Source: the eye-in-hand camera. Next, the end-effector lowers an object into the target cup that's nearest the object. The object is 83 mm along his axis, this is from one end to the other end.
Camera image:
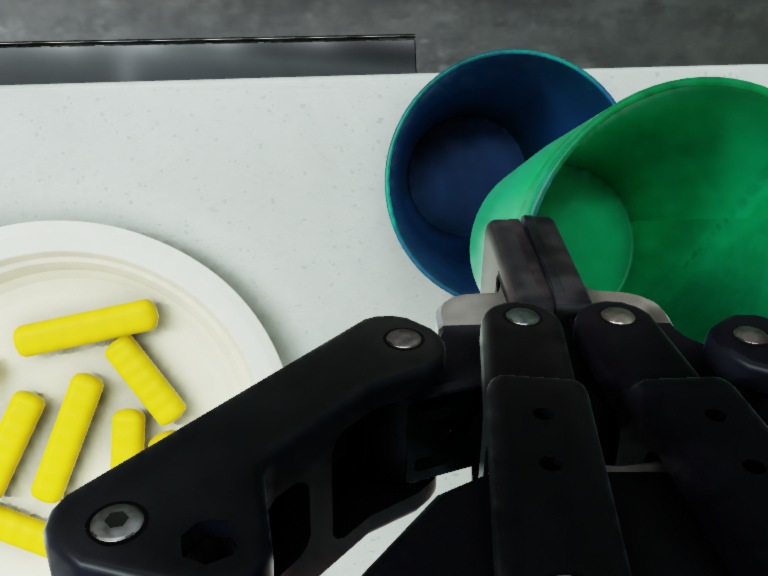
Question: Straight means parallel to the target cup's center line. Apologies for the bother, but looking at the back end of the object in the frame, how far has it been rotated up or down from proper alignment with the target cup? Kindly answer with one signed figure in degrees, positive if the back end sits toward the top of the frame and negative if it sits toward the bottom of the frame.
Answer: +1.6°
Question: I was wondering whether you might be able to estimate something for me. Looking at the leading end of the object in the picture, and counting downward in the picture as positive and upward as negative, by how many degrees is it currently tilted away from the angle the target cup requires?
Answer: +1.6°
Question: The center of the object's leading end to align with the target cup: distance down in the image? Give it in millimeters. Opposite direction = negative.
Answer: -19
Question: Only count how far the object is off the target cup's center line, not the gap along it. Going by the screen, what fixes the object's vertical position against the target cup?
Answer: Bring it higher
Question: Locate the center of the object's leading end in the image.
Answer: [553, 247]
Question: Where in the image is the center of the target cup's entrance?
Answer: [513, 181]
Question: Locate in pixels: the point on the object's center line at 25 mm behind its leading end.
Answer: [587, 254]
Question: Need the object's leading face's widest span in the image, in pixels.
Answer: 175
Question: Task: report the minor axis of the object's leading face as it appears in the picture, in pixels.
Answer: 164
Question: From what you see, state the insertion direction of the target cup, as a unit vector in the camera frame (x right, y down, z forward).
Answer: [-0.08, -0.15, 0.99]
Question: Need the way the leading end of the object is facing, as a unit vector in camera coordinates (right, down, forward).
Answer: [-0.17, -0.12, 0.98]
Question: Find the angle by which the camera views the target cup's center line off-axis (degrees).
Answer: 13.2
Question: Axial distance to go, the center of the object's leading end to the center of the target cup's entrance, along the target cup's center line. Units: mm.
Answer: Unclear when looking along the axis: about 0 to 20 mm. A look from the side would settle it.
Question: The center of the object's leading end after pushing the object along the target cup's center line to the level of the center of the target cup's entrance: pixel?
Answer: [542, 243]
